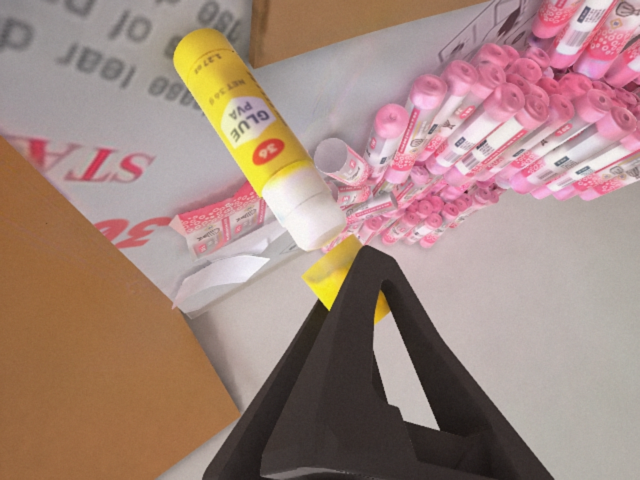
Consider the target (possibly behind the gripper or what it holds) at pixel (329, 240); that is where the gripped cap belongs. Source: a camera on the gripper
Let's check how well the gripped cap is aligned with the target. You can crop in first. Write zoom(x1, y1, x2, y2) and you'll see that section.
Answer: zoom(260, 200, 400, 340)
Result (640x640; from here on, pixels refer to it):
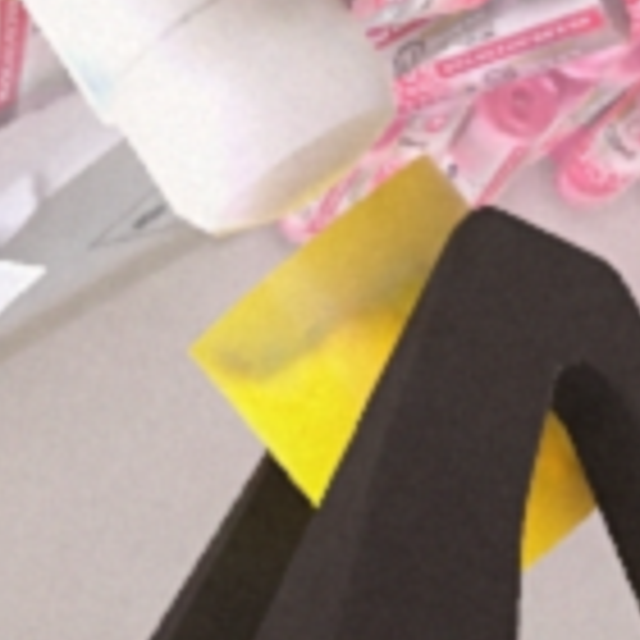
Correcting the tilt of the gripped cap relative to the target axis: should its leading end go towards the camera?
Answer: No
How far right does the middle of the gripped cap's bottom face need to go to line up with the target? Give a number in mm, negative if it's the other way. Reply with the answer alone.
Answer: +3.6
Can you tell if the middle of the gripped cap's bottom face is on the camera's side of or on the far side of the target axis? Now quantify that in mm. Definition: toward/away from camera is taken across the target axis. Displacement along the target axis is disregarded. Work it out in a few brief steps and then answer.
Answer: Leading end at [308, 252], target at [315, 186]
Gap along the axis ≈ 3.3 mm
Pushed straight on, it lands at [286, 220]
Its miss has a component of 11.6 px away from the camera
Scale that way ≈ 2.07 px/mm
Offset = 11.6 / 2.07 = 5.6 mm
Final answer: Far side, 5.6 mm
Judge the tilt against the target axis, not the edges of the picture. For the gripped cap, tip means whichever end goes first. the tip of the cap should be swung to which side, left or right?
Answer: right
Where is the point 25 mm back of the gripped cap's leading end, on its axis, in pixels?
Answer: [504, 486]
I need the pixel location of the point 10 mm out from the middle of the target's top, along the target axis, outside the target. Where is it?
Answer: [386, 288]
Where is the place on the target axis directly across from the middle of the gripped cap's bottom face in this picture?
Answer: [338, 219]
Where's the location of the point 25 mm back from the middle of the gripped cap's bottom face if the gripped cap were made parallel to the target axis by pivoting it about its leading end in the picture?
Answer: [482, 506]
